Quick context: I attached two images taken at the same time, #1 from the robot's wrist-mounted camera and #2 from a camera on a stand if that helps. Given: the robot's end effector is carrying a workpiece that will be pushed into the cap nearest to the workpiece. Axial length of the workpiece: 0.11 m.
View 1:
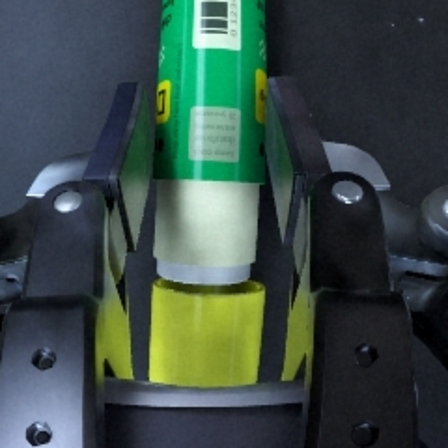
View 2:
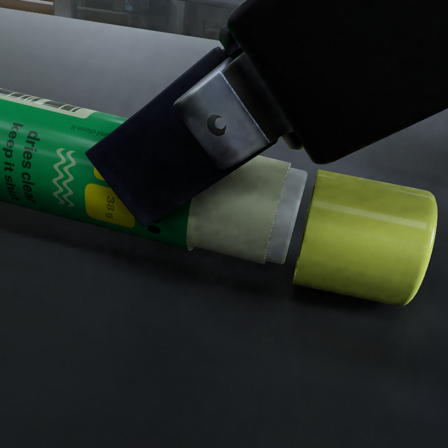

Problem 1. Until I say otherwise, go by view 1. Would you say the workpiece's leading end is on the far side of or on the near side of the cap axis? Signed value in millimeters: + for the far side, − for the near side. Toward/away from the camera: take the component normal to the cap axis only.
-2.4

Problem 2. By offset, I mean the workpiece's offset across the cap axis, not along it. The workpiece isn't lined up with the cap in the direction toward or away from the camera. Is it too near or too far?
Too near

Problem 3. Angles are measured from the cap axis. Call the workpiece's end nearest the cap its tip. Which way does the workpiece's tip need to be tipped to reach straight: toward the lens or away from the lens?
Toward the lens, by 3°.

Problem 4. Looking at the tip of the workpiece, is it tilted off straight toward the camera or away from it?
Away

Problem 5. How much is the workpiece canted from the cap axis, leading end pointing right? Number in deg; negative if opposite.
-1
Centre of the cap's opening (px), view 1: [209, 284]
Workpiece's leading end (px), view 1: [203, 275]
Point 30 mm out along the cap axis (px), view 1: [213, 175]
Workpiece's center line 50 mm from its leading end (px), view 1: [211, 91]
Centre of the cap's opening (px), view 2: [305, 227]
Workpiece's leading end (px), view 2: [295, 219]
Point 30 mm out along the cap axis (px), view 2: [195, 205]
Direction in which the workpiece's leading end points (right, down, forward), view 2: [0.96, 0.26, -0.10]
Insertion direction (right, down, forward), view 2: [0.97, 0.21, -0.11]
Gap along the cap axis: 2.8 mm
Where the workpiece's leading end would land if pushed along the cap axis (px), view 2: [306, 221]
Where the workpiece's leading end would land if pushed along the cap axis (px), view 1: [202, 285]

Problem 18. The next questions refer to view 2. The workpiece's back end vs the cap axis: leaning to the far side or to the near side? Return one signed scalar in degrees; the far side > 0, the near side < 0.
0

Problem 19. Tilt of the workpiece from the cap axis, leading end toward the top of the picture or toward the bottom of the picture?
Down

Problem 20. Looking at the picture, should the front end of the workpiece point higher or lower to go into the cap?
higher
